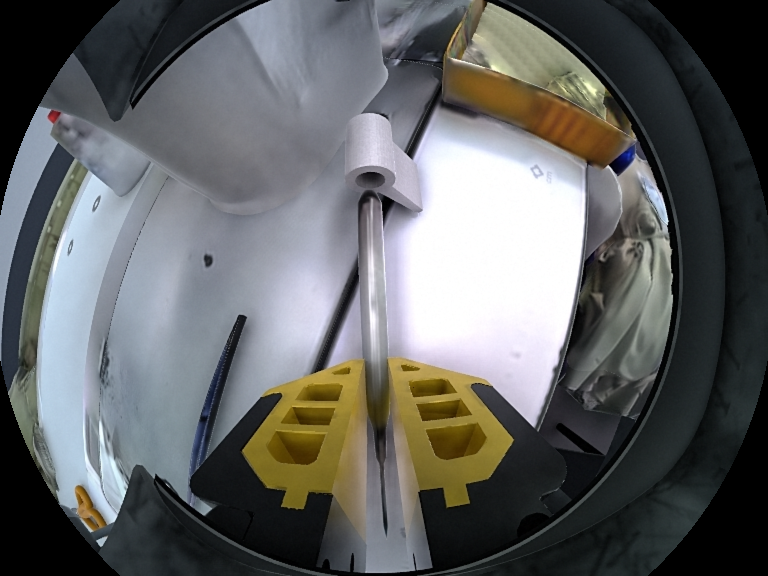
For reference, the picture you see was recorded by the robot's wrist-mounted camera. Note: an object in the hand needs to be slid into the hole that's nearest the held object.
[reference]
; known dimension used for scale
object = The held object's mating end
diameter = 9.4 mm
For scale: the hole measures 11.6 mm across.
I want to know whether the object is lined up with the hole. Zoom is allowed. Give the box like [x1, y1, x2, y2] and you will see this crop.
[280, 130, 430, 280]
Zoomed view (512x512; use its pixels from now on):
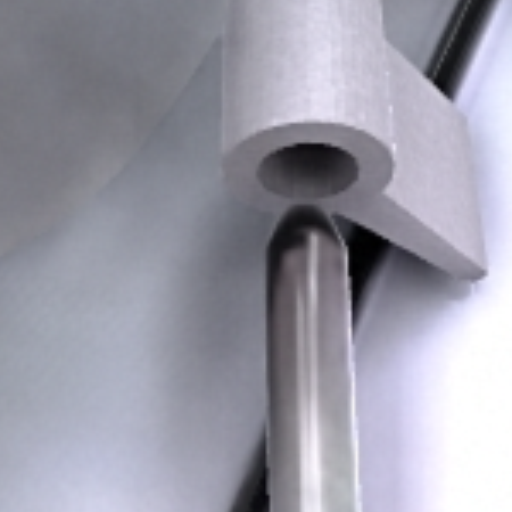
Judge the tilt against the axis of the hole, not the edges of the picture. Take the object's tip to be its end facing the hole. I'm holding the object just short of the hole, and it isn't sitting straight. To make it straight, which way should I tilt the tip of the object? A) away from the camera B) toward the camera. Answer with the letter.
A
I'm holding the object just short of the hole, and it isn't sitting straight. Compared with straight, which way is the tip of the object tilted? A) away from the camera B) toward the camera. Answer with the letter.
B
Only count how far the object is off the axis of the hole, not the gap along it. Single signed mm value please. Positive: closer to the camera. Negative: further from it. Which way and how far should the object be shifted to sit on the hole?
4
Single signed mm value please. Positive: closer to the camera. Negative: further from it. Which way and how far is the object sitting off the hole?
-4
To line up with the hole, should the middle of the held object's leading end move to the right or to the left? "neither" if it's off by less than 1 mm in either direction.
neither
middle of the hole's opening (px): (308, 172)
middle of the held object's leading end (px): (303, 215)
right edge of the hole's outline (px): (360, 170)
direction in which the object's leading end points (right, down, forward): [-0.05, -0.99, 0.12]
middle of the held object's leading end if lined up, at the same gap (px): (309, 195)
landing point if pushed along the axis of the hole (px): (303, 192)
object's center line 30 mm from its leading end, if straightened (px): (313, 463)
